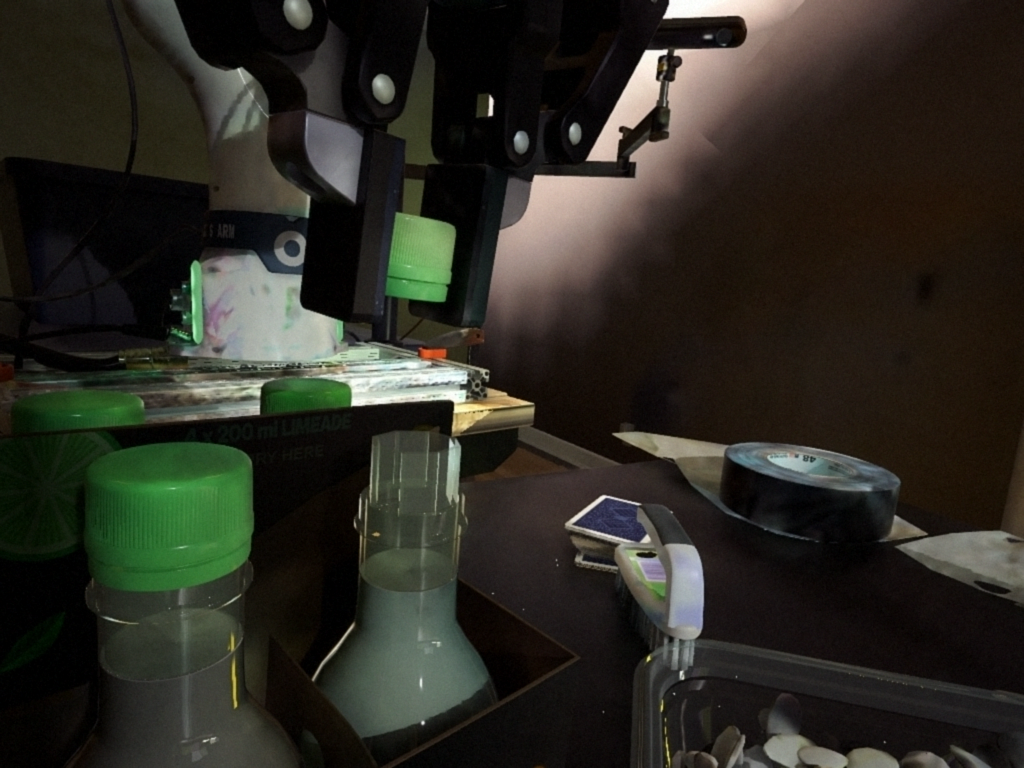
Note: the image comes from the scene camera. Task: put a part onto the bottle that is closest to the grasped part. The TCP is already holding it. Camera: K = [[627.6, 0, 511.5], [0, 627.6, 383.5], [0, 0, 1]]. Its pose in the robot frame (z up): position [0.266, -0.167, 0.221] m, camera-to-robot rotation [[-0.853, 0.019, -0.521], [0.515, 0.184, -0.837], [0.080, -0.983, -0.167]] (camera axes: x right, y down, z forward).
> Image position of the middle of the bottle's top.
(416, 441)

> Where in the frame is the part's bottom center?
(392, 293)

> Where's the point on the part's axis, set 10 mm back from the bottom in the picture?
(398, 250)

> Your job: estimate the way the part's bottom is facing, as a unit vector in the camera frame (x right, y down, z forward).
[-0.16, 0.97, 0.17]

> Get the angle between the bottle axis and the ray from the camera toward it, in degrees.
75

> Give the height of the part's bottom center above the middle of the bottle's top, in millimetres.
32.6

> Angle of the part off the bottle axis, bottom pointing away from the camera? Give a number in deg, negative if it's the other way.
+1

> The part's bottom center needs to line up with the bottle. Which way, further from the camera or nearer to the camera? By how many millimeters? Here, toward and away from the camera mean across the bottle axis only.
11.4 mm nearer

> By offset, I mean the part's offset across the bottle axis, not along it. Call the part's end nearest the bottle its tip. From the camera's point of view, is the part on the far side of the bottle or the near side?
The far side

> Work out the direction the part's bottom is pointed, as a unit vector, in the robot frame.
[0.07, -0.05, -1.00]

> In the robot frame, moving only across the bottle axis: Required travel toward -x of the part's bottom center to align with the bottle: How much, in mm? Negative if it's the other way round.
+2.3

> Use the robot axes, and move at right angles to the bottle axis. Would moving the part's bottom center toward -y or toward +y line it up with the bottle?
+y

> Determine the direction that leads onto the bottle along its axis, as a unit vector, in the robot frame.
[0.00, 0.00, -1.00]
